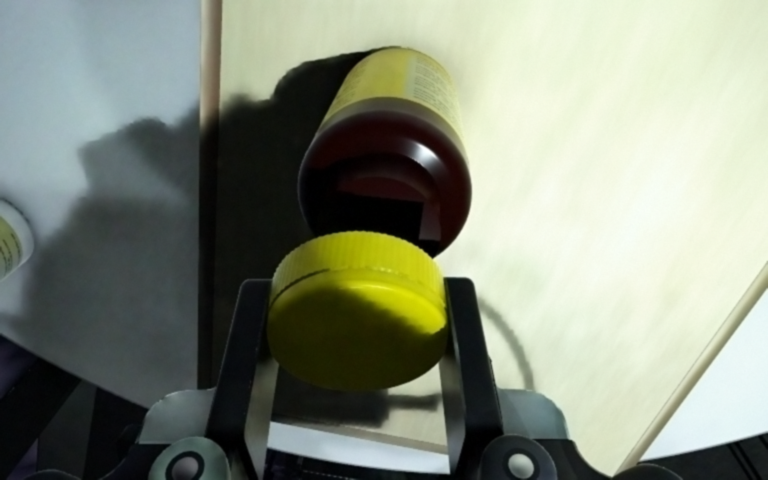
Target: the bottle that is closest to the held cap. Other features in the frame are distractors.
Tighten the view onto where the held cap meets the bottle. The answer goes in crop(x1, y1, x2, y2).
crop(210, 60, 500, 350)
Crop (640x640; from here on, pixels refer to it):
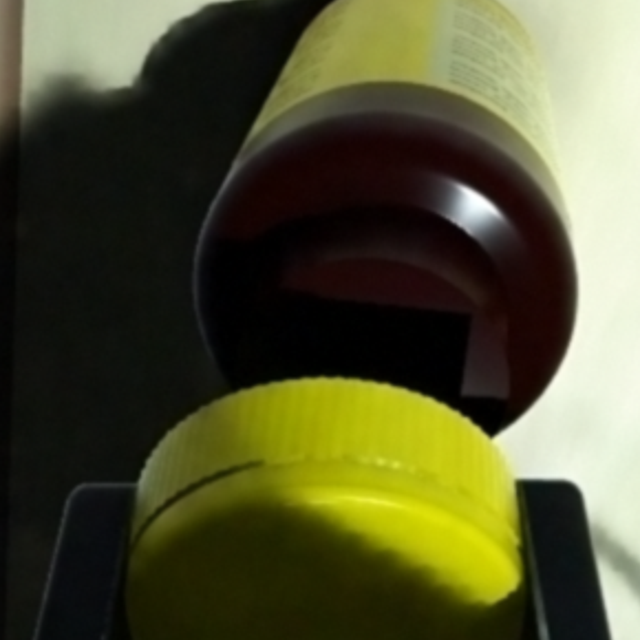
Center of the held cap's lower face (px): (328, 515)
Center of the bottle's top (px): (370, 384)
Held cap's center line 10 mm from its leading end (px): (327, 592)
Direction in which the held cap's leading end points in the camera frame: [-0.02, -0.69, 0.73]
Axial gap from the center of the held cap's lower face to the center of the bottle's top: 18 mm
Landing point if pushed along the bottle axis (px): (345, 425)
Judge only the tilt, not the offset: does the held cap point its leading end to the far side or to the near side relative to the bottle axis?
Near side
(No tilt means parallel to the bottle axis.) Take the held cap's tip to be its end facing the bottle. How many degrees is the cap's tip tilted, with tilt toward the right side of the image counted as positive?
-7°
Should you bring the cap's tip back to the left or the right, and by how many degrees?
The right, 7°
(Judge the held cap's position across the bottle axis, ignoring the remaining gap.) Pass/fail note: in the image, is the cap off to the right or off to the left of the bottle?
Off to the left
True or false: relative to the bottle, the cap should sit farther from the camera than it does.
False
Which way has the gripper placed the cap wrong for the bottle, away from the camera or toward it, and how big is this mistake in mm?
Away from the camera, 6 mm.
